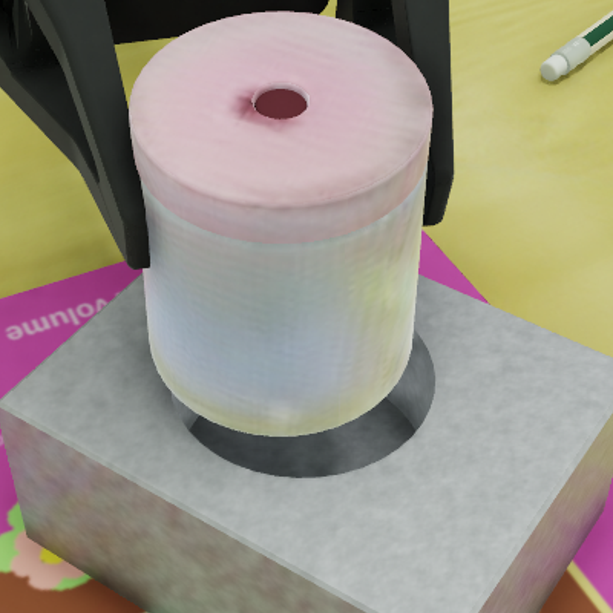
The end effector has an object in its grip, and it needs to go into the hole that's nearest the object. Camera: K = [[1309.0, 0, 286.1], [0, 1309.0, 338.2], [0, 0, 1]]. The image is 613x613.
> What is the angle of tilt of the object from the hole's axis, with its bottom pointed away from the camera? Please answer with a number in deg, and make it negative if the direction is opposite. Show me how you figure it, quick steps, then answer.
Bottom at [280, 335]
50 mm back along its center line: [280, 126]
If it were straight, that would be at [277, 112]
The difference has a component of 13.7 px towards the camera
At about 3.72 px/mm, that's 13.7 / 3.72 = 3.7 mm
Its top leans asin(3.7 / 50) = 4° that way, so its bottom points away from the camera
Final answer: +4
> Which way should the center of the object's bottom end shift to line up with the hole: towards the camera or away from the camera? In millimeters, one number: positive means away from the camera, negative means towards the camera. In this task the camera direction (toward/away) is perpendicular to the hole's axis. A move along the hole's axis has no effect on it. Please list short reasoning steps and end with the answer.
Bottom at [280, 335], hole at [302, 374]
Gap along the axis ≈ 5.4 mm
Pushed straight in, it lands at [281, 355]
Its miss has a component of 18.7 px away from the camera
Scale that way ≈ 3.84 px/mm
Offset = 18.7 / 3.84 = 4.9 mm
Final answer: -4.9
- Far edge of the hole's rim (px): [301, 284]
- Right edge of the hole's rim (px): [435, 373]
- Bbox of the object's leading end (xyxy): [151, 243, 411, 440]
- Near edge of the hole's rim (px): [303, 478]
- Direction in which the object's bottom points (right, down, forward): [0.00, 0.65, 0.76]
